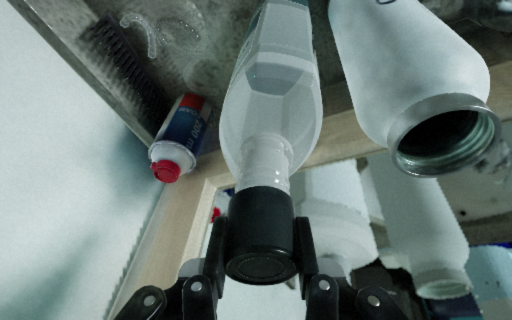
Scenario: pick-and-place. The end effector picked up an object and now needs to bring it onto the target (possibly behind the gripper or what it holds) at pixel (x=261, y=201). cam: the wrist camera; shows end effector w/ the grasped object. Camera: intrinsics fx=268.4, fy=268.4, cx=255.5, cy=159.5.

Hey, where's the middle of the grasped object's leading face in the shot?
(261, 207)
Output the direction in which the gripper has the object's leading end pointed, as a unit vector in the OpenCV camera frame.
[0.02, -0.67, 0.74]
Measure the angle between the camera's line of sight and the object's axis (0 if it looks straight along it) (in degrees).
52 degrees
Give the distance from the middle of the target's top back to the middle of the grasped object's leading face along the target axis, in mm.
5.3 mm
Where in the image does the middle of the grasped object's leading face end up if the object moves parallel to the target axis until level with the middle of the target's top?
(261, 200)
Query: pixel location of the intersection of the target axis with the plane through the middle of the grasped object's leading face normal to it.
(260, 207)
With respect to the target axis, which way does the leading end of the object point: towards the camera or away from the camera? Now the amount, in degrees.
away, 3 degrees
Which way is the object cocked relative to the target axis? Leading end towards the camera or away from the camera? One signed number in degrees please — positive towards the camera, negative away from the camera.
-3
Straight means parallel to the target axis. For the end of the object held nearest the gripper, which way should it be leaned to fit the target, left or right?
left
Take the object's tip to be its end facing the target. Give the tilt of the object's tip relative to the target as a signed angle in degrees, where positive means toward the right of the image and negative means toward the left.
-4°
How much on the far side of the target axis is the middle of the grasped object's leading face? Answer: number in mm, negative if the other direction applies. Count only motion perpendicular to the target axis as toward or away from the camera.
-0.8
